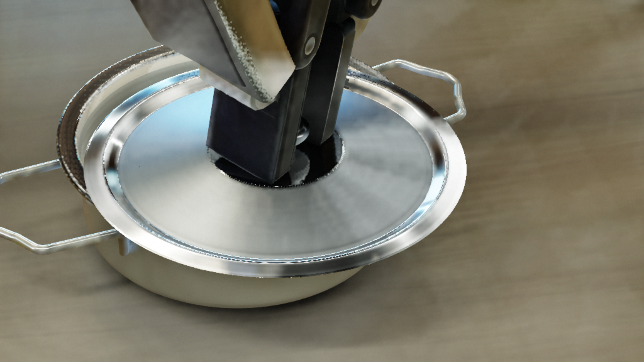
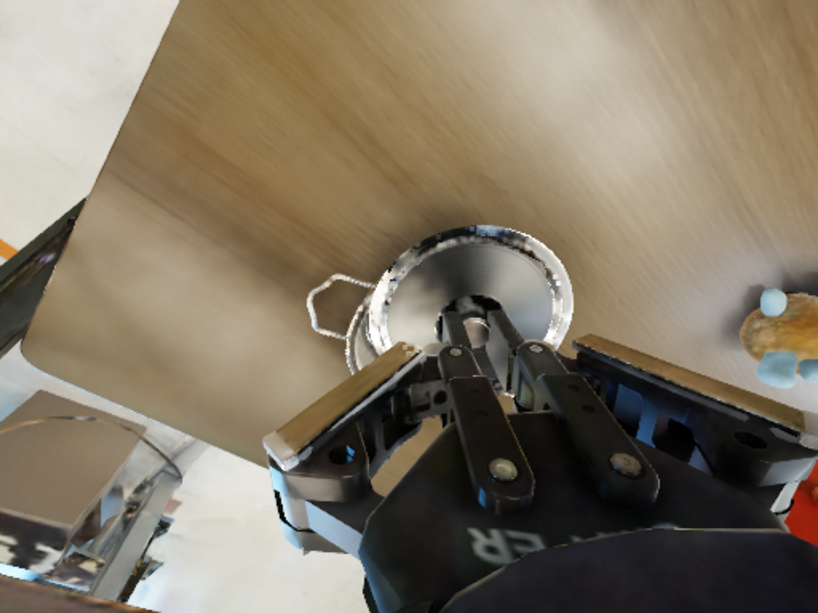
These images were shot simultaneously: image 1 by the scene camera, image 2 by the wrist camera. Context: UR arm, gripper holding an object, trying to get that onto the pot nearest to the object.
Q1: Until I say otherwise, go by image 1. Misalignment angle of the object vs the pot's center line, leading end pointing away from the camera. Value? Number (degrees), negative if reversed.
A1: -1.2
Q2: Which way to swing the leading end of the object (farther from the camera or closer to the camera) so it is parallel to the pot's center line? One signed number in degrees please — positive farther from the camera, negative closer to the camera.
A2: 1.2
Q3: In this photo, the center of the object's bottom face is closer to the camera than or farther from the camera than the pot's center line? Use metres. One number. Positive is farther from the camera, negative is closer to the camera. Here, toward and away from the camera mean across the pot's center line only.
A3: -0.0234
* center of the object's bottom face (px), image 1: (276, 161)
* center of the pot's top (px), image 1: (239, 124)
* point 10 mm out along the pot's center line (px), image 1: (239, 94)
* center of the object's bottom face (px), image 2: (469, 321)
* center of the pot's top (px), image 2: (440, 351)
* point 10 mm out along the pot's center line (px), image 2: (443, 364)
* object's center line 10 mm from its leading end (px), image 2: (473, 332)
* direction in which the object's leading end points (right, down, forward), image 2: [-0.03, -0.52, 0.85]
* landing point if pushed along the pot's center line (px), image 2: (468, 316)
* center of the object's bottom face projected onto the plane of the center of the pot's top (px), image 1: (276, 174)
